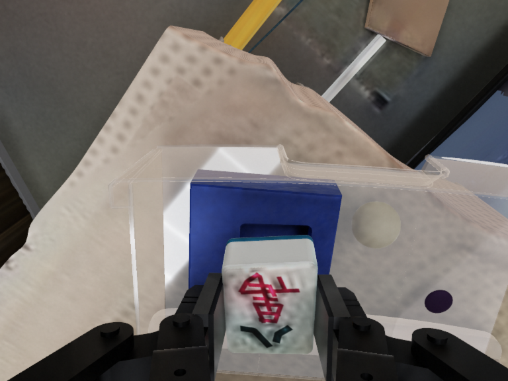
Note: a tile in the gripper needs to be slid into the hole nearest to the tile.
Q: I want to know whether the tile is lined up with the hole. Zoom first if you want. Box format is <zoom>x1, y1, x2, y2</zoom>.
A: <zoom>120, 130, 350, 360</zoom>
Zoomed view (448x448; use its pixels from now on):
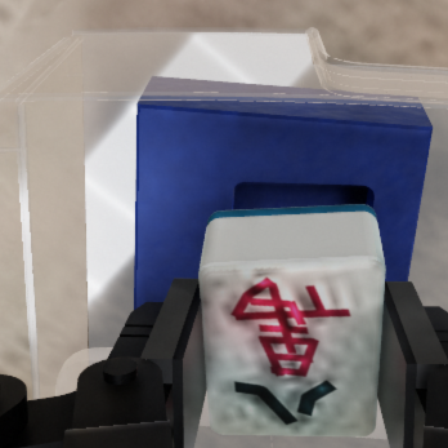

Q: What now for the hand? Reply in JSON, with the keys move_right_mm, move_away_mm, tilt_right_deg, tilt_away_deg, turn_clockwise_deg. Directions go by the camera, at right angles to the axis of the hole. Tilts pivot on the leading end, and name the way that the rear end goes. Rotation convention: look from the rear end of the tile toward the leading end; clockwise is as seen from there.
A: {"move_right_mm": 1.2, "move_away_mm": 11.5, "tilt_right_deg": 0, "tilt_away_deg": -6, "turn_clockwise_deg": 5}

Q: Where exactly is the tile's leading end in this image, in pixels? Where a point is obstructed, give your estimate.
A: (291, 290)

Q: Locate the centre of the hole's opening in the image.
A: (296, 261)

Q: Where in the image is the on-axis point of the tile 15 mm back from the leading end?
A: (291, 340)

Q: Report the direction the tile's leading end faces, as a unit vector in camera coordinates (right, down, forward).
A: [0.03, -0.45, 0.89]

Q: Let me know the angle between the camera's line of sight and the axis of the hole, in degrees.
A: 31°

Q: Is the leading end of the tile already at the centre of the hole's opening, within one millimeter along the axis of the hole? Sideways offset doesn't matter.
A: no

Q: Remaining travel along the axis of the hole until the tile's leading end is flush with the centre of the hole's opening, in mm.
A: 30.4 mm

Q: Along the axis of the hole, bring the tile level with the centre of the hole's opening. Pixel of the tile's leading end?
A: (290, 221)
